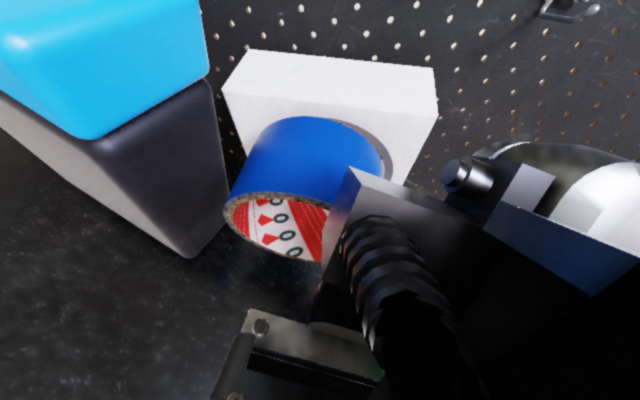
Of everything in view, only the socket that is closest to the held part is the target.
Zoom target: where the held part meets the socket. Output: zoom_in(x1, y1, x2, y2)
zoom_in(140, 0, 470, 330)
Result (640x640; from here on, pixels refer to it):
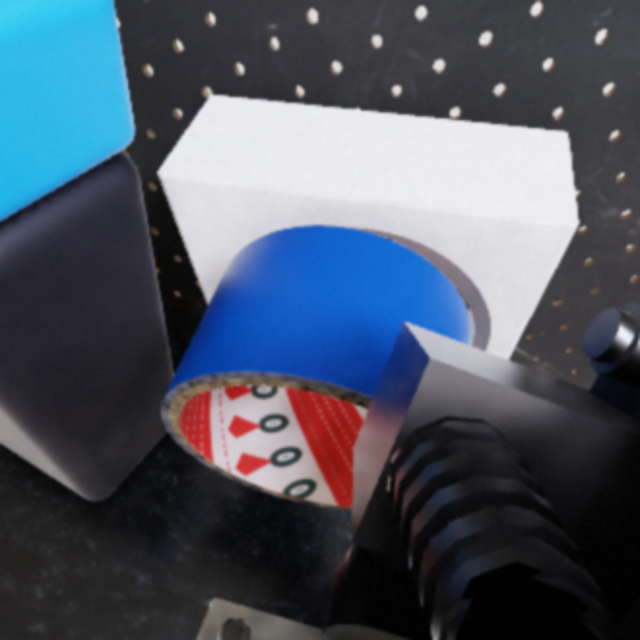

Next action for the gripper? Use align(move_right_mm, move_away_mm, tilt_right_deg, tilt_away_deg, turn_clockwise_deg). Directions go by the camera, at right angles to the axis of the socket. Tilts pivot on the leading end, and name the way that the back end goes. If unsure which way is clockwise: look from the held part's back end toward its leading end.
align(7.1, 19.1, 0, 1, 0)

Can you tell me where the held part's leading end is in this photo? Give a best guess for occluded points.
(342, 329)

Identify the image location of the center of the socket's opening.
(362, 330)

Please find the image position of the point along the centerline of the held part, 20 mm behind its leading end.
(330, 378)

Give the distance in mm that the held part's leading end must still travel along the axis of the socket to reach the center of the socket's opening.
17 mm

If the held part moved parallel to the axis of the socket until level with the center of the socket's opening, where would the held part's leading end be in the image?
(352, 292)

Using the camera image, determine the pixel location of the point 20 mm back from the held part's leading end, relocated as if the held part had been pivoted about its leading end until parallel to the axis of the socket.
(330, 378)
